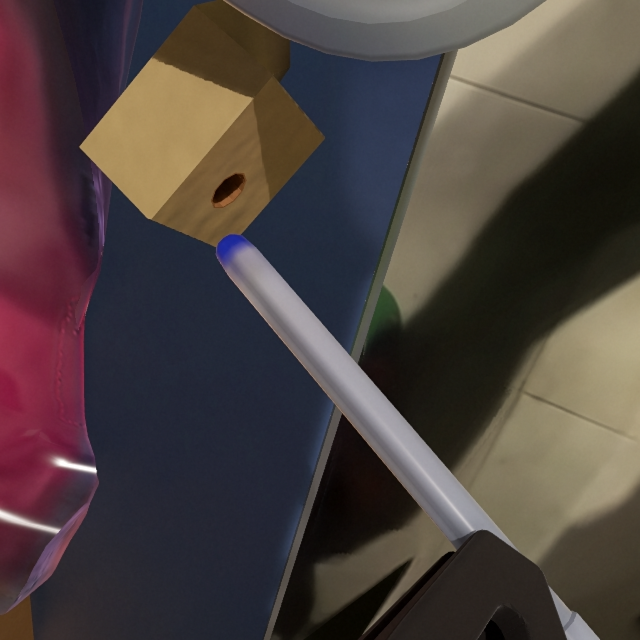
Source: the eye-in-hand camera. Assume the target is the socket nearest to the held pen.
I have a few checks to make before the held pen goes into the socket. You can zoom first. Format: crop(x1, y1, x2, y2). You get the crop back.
crop(90, 150, 340, 400)
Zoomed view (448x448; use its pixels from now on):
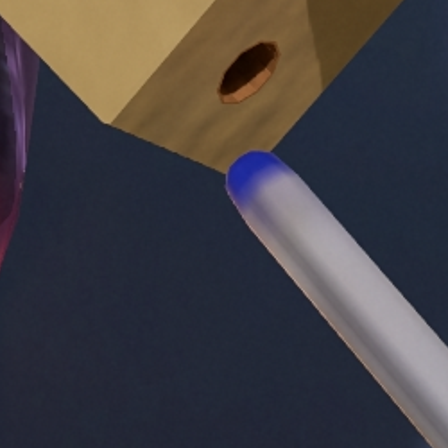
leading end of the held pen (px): [243, 166]
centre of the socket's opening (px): [249, 72]
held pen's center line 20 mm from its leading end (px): [340, 280]
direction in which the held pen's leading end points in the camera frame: [-0.63, -0.73, 0.27]
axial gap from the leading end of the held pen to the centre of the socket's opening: 0.009 m
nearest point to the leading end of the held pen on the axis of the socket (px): [294, 117]
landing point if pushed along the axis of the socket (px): [199, 120]
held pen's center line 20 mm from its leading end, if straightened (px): [349, 272]

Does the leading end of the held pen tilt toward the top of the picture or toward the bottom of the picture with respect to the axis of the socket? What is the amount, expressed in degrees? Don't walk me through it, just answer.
4 deg up

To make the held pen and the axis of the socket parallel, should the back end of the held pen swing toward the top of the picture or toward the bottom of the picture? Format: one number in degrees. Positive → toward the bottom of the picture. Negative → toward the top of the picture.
-4

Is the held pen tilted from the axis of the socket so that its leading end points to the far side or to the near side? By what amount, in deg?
0 deg

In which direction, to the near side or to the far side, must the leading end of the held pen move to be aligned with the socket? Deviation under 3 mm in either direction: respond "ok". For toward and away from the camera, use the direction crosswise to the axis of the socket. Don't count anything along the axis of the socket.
ok

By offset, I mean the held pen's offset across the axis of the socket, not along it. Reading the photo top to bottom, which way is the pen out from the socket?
Toward the bottom

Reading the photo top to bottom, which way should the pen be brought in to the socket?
Toward the top
